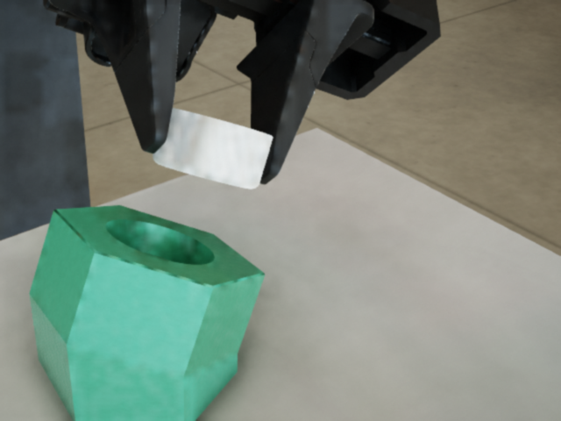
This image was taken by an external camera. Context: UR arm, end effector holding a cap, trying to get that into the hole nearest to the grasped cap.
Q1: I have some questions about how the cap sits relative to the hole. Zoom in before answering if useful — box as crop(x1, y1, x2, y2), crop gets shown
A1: crop(30, 80, 300, 350)
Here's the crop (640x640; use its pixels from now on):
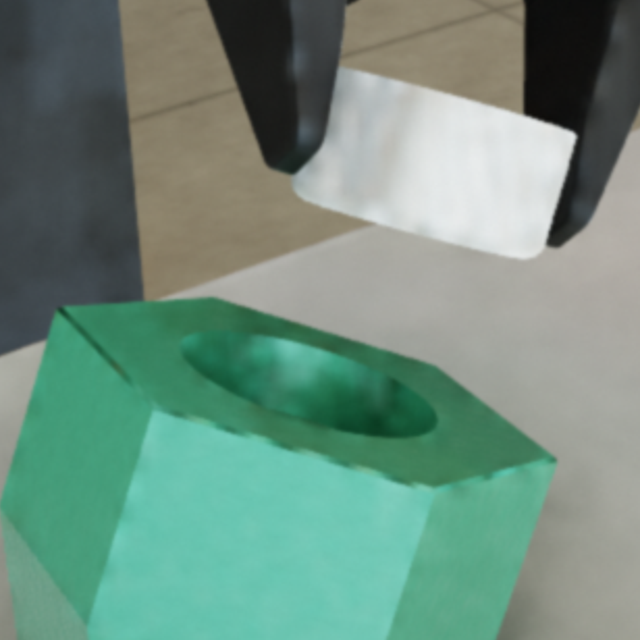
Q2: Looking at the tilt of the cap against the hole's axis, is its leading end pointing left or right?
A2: right
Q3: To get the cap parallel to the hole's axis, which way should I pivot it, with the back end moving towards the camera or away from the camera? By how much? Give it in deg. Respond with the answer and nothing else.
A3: towards, 8°
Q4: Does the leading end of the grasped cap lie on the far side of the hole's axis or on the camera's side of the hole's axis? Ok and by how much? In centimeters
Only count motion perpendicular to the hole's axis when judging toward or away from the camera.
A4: camera's side, 0.3 cm
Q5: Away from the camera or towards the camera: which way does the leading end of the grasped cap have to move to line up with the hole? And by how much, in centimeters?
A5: away, 0.3 cm
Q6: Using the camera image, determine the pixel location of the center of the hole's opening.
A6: (312, 383)
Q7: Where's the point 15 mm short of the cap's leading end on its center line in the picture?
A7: (443, 129)
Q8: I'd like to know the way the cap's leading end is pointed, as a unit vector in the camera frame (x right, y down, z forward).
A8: [-0.26, 0.96, 0.05]
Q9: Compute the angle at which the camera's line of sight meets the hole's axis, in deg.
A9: 75°
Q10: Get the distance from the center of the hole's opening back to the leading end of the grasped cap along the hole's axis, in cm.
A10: 2.7 cm
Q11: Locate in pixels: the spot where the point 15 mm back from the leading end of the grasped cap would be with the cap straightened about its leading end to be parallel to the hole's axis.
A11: (448, 131)
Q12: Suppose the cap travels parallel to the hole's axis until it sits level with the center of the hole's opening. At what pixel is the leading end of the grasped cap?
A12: (359, 404)
